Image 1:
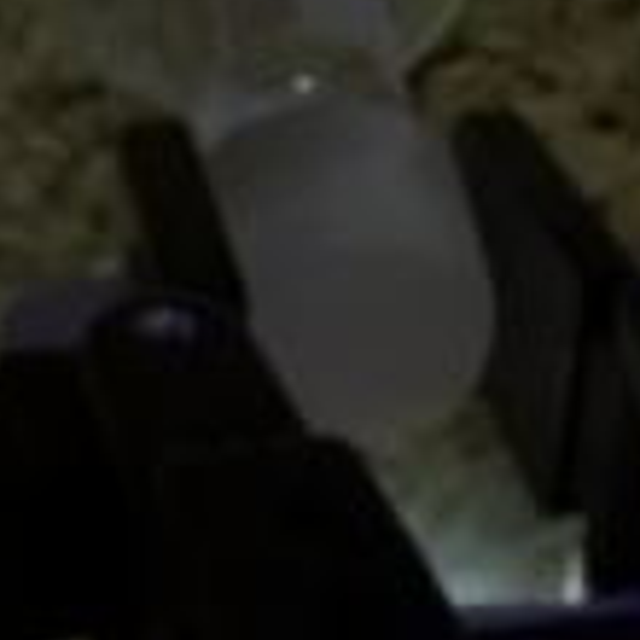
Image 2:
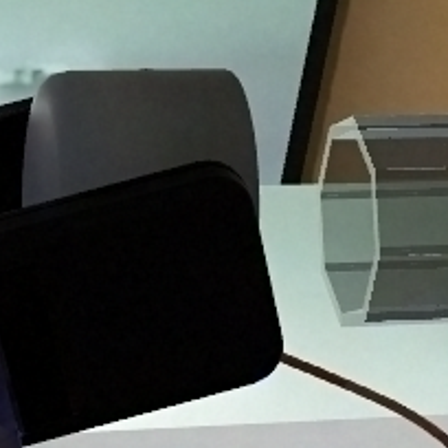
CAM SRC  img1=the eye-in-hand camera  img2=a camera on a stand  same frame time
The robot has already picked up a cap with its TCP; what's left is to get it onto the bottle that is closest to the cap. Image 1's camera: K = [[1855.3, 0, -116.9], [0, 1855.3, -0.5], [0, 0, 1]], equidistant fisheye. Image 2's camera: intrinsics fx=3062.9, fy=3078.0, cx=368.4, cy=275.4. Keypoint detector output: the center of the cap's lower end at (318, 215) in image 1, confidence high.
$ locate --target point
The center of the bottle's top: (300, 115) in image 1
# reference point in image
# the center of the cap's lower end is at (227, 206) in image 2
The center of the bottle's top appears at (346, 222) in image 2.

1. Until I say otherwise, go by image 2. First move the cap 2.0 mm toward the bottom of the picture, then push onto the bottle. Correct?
Yes. It's already straight, so go ahead.
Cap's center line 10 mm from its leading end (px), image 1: (334, 288)
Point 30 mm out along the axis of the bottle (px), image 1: (341, 325)
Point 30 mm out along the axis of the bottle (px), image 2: (62, 230)
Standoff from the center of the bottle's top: 12.9 mm
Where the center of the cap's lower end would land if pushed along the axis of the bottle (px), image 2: (347, 203)
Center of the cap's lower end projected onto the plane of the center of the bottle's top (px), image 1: (301, 131)
